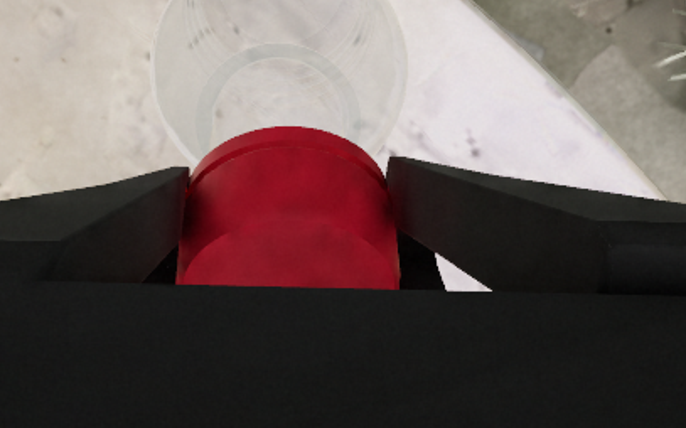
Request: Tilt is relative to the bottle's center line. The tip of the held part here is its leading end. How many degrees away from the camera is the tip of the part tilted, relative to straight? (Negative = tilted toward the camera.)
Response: -21°
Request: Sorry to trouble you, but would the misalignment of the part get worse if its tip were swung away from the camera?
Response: No
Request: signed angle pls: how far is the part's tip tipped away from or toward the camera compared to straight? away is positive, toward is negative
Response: -21°
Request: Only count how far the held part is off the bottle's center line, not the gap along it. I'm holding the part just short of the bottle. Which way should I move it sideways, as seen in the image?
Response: Left.
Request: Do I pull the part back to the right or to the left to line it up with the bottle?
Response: left
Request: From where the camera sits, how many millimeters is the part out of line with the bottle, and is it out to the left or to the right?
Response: 2 mm, to the right
